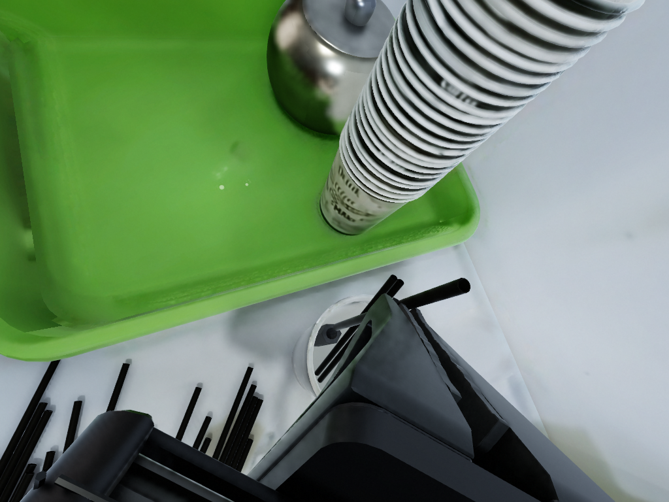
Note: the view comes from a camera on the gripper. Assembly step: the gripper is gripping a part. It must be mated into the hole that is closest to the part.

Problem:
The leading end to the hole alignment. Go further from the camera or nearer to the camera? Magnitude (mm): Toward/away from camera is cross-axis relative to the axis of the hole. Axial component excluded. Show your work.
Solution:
Leading end at (336, 326), hole at (331, 333)
Gap along the axis ≈ 24.3 mm
Pushed straight in, it lands at (325, 330)
Its miss has a component of 5.2 px nearer to the camera
Scale that way ≈ 1.48 px/mm
Offset = 5.2 / 1.48 = 3.5 mm
=> further, 3.5 mm

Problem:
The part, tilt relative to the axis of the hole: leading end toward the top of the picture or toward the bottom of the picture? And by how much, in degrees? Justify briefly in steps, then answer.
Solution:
Leading end at (336, 326)
50 mm back along its center line: (370, 316)
If it were straight, that would be at (370, 315)
The difference has a component of 0.1 px toward the bottom of the picture
At about 2.29 px/mm, that's 0.1 / 2.29 = 0.0 mm
Its tail end leans asin(0.0 / 50) = 0° that way
=> 0°

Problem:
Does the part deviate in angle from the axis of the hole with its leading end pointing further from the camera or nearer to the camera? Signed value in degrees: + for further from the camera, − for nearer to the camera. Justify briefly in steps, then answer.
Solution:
Leading end at (336, 326)
50 mm back along its center line: (370, 316)
If it were straight, that would be at (370, 315)
The difference has a component of 0.6 px nearer to the camera
At about 2.04 px/mm, that's 0.6 / 2.04 = 0.3 mm
Its tail end leans asin(0.3 / 50) = 0° that way
=> 0

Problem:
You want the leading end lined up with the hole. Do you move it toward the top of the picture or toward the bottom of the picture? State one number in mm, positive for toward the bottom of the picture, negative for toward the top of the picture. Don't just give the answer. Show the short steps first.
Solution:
Leading end at (336, 326), hole at (331, 333)
Gap along the axis ≈ 24.3 mm
Pushed straight in, it lands at (325, 330)
Its miss has a component of 4.4 px toward the top of the picture
Scale that way ≈ 1.58 px/mm
Offset = 4.4 / 1.58 = 2.8 mm
=> +2.8

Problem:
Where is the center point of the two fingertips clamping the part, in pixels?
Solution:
(391, 312)

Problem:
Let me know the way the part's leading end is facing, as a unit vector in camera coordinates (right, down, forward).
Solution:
[-0.29, 0.30, 0.91]
